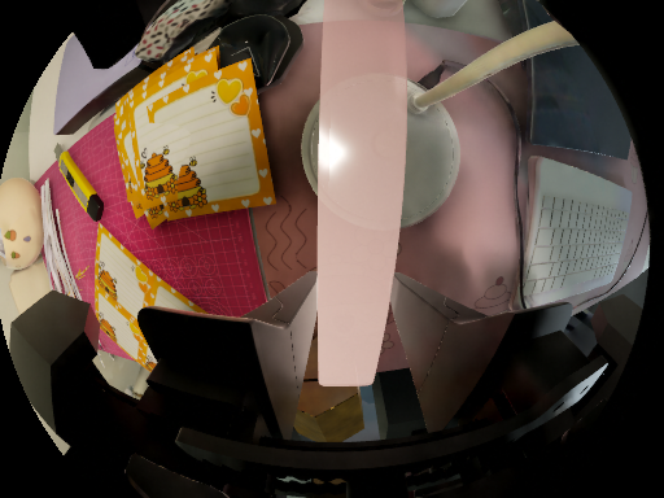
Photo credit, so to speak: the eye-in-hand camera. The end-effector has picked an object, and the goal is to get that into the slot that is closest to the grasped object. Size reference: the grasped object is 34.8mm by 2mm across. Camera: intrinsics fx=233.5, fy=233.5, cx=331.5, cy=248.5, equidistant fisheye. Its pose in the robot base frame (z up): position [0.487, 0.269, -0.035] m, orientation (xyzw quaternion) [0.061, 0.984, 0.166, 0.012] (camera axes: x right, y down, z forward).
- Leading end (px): [345, 385]
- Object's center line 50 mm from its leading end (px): [351, 327]
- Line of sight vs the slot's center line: 41 degrees
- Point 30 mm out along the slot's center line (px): [306, 350]
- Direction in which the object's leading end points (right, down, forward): [-0.02, 0.94, 0.35]
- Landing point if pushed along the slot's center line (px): [346, 387]
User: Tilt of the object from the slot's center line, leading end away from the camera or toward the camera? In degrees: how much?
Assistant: Away, 4 degrees
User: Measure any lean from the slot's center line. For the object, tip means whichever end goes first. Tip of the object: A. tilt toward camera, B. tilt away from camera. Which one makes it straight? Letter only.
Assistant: A
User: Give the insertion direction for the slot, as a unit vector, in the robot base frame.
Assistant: [-0.05, 1.00, 0.00]
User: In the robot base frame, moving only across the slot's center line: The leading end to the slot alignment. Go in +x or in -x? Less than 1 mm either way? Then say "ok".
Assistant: +x
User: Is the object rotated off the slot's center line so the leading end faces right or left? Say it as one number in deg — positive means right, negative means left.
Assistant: -11
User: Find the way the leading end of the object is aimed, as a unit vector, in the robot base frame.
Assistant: [0.15, 0.99, -0.02]
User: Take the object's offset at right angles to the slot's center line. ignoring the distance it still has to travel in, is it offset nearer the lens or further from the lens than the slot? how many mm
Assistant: nearer the lens, 14 mm
